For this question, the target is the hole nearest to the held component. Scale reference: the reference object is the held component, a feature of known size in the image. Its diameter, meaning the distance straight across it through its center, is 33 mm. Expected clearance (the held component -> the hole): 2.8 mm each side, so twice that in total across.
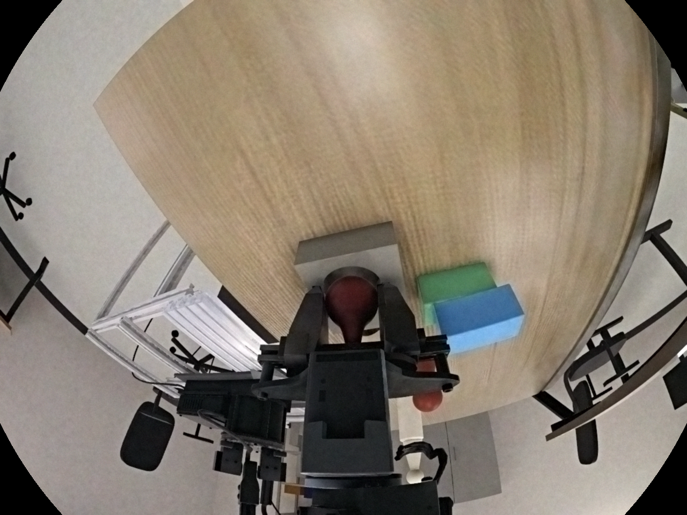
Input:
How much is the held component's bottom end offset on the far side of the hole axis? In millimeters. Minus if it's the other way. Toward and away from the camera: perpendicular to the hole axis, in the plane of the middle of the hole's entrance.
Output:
-2

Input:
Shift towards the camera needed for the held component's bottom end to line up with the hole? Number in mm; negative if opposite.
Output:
-2

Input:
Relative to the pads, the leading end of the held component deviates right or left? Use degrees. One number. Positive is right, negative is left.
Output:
0

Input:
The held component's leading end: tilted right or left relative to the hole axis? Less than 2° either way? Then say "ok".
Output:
ok

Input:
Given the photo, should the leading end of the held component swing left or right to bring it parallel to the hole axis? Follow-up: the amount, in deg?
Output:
1° right

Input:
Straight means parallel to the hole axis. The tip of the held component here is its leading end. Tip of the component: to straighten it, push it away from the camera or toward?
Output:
Toward
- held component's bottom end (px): x=351, y=291
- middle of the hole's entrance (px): x=352, y=287
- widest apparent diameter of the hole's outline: 59 px
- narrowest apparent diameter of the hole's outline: 40 px
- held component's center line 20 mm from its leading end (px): x=352, y=315
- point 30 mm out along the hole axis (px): x=352, y=325

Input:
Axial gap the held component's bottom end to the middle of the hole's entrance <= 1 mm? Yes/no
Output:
no
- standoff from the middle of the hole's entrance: 5 mm
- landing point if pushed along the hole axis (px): x=351, y=285
